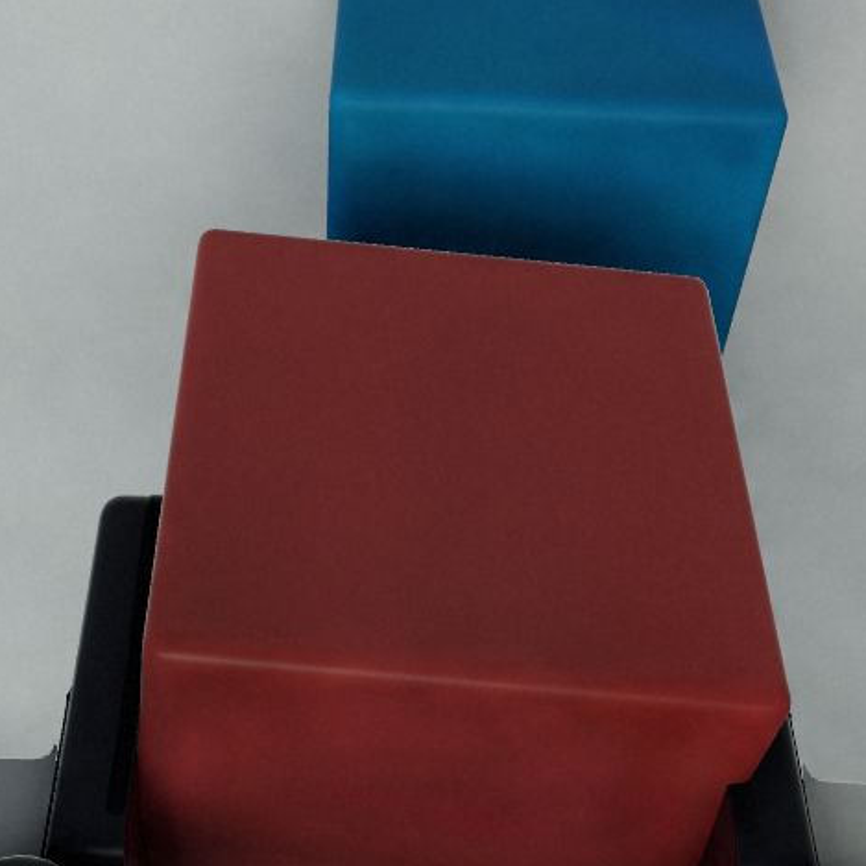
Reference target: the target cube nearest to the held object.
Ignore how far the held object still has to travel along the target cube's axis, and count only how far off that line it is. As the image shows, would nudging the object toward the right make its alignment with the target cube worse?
No
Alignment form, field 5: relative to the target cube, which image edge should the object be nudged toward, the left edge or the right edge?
Right edge
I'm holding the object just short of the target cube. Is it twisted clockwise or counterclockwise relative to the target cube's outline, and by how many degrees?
Clockwise, 5 degrees.
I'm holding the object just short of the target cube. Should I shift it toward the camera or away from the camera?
I should shift it away from the camera.
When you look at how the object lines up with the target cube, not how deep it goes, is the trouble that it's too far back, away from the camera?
No
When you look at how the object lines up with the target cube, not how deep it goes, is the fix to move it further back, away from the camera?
Yes
